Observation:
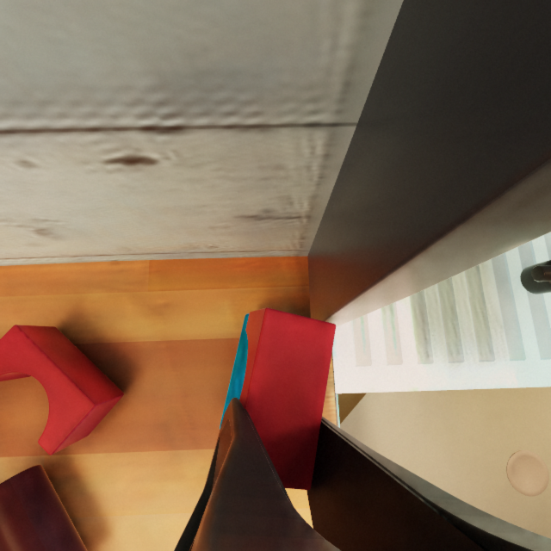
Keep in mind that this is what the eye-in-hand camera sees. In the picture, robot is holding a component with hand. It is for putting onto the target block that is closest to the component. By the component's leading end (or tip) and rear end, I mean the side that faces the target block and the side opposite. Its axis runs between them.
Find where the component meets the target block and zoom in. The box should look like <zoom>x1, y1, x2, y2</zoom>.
<zoom>60, 240, 300, 480</zoom>
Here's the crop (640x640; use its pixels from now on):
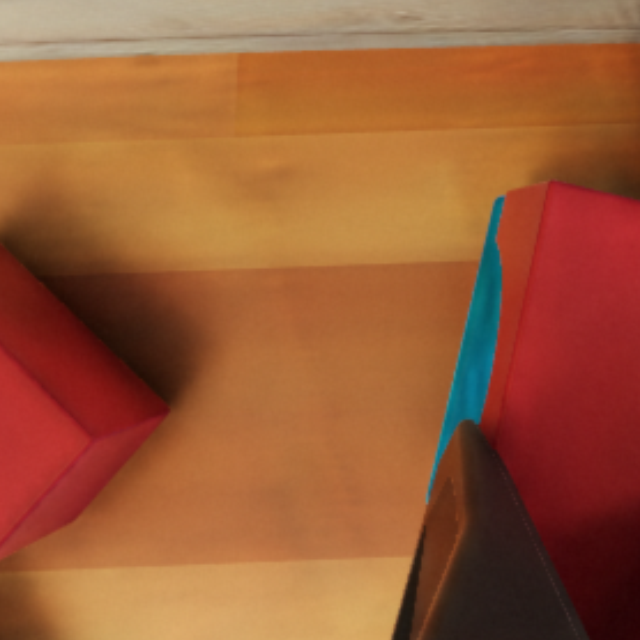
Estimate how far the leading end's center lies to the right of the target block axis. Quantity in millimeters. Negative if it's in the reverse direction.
2.6
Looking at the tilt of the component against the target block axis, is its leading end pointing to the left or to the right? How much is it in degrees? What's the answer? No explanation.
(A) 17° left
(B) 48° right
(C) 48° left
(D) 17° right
A
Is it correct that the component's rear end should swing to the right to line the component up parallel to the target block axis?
No
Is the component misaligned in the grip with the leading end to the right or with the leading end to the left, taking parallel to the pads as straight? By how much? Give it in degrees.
0°
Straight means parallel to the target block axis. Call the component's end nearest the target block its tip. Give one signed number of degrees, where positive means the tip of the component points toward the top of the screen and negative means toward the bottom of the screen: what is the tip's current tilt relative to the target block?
2
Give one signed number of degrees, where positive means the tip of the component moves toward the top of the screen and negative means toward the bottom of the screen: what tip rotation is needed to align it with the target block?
-2
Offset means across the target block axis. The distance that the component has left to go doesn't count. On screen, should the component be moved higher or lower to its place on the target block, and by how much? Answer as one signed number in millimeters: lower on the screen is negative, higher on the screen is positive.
+1.8 mm
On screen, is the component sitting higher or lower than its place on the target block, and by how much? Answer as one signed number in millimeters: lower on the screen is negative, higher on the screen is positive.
-1.8 mm
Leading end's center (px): (551, 382)
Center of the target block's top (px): (539, 363)
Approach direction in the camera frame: [0.00, 0.20, 0.98]
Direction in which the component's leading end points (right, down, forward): [-0.30, 0.16, 0.94]
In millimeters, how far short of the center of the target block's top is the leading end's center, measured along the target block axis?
Unclear from nearly end-on: probably 6 to 23 mm. A side view would help.
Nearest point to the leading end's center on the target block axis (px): (536, 371)
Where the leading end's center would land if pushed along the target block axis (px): (553, 374)
